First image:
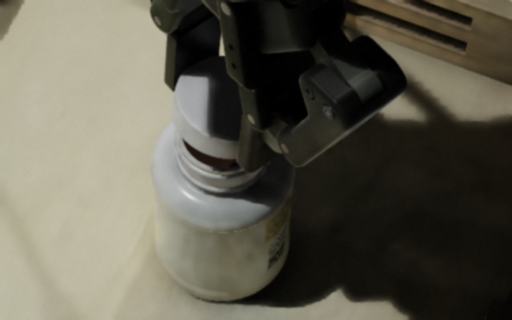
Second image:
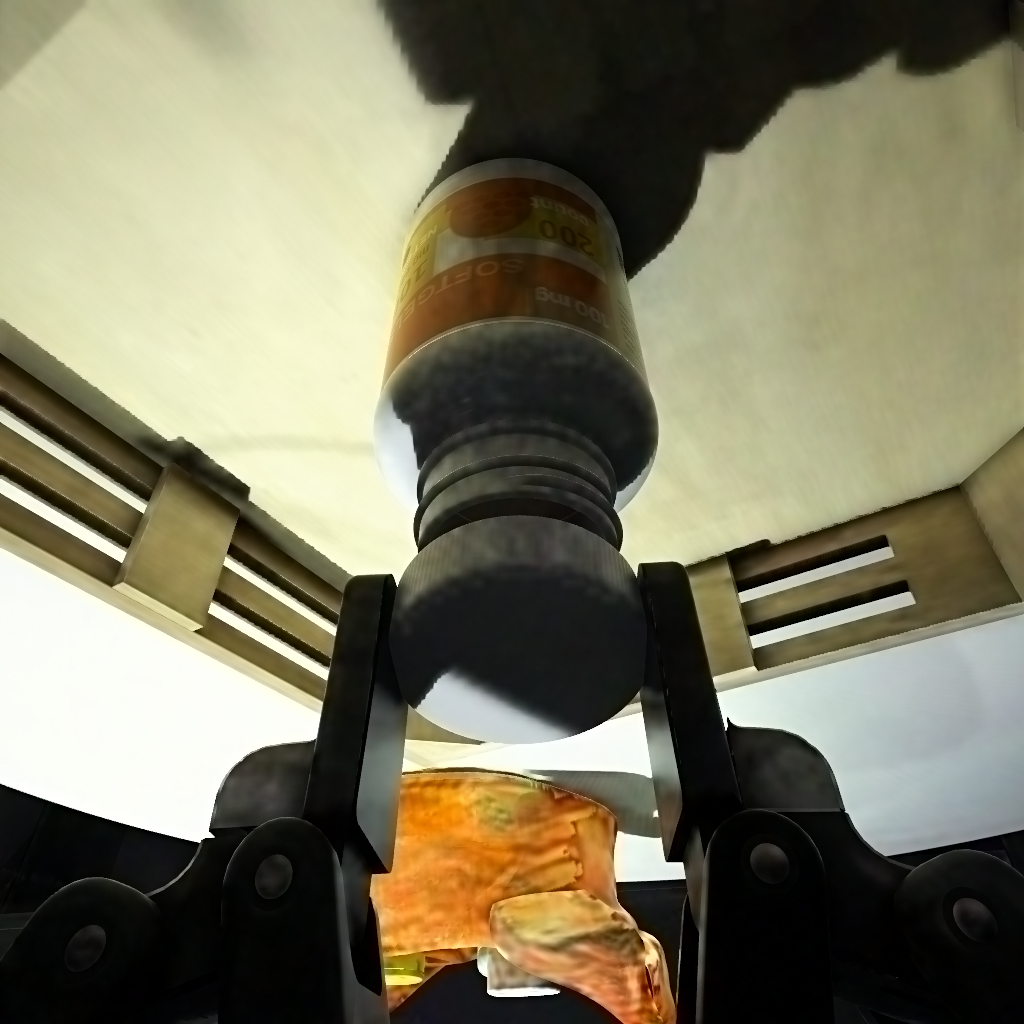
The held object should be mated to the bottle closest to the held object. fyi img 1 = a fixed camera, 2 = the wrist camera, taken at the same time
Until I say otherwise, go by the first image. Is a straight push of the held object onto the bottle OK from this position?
Not yet. Swing the held object's rear end 11° left and 8° toward the camera, pivoting on its leading end. Then slide it straight on.
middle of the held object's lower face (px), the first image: [223, 115]
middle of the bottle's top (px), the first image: [223, 131]
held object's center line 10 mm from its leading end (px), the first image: [228, 99]
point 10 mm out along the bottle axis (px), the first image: [223, 118]
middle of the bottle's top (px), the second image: [517, 558]
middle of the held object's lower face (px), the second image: [518, 613]
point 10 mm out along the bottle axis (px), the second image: [518, 606]
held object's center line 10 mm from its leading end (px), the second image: [519, 660]
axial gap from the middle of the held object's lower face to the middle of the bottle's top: 11.6 mm
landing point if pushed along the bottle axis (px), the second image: [517, 557]
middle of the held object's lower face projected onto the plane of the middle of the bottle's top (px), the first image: [223, 130]
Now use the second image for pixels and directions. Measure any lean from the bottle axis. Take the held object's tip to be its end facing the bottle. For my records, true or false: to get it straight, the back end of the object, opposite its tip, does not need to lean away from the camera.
False
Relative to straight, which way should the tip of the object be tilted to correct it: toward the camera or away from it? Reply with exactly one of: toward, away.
toward
